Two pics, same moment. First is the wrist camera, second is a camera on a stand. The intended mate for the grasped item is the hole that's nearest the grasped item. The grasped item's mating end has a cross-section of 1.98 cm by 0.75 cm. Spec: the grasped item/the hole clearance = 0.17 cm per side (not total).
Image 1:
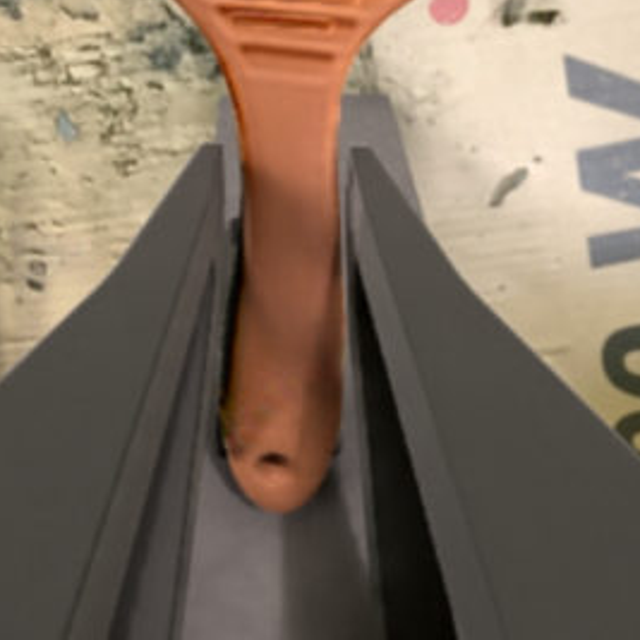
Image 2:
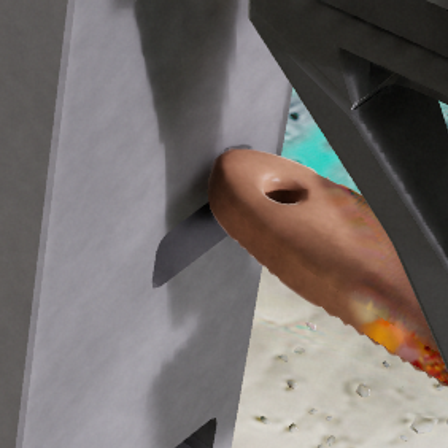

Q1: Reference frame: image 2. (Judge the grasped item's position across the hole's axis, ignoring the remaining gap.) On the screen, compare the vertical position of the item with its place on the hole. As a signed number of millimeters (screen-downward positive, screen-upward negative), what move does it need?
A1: +8.2 mm
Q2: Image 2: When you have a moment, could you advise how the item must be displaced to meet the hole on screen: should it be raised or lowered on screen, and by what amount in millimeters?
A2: Lowered, 8.2 mm
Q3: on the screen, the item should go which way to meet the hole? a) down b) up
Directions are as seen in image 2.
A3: a
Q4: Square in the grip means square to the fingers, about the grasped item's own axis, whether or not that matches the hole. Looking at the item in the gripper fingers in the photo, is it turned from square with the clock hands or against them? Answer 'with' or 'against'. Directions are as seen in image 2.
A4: with
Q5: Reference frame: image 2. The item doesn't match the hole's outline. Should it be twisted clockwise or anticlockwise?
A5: anticlockwise
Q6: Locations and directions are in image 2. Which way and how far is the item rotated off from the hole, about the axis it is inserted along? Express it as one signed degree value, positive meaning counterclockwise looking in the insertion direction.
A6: -8°
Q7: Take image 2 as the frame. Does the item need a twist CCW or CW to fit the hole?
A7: It needs an 8° twist CCW.
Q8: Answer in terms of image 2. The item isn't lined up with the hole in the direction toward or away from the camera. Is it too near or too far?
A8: Too near
